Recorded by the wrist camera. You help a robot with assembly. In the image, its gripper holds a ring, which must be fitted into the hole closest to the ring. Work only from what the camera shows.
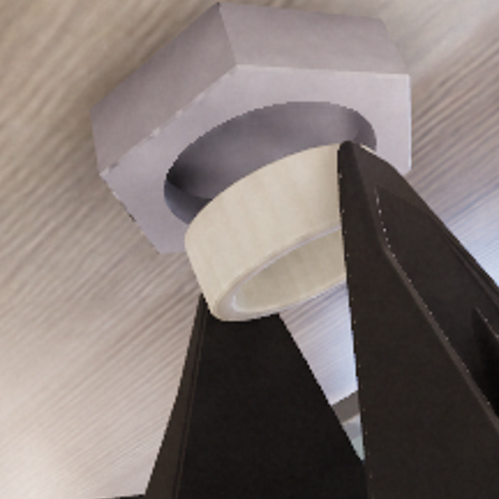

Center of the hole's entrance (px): (273, 173)
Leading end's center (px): (283, 204)
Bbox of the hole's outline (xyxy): [163, 101, 376, 232]
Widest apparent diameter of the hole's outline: 220 px
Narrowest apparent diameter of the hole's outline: 117 px
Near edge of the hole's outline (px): (253, 110)
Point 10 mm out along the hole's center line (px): (286, 214)
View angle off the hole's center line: 58 degrees
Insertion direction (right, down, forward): [-0.29, -0.77, 0.56]
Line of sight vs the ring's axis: 69 degrees
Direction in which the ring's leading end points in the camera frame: [-0.43, -0.80, 0.42]
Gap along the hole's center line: 7.8 mm
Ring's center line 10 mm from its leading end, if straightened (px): (297, 247)
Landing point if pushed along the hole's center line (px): (273, 173)
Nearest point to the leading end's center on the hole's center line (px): (283, 204)

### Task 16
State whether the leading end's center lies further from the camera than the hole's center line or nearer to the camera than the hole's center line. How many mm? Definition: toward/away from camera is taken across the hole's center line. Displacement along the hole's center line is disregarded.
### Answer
0.0 mm

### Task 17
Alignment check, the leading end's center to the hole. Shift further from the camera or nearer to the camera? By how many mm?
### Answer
0.0 mm

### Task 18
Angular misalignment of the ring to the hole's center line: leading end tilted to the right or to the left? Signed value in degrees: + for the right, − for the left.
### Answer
-8

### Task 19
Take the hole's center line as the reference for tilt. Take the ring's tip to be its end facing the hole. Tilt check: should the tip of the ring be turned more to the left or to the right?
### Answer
right

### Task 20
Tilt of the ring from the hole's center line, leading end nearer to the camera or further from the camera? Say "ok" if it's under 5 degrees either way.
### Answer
Nearer

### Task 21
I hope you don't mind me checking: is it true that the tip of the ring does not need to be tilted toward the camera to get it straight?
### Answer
Yes
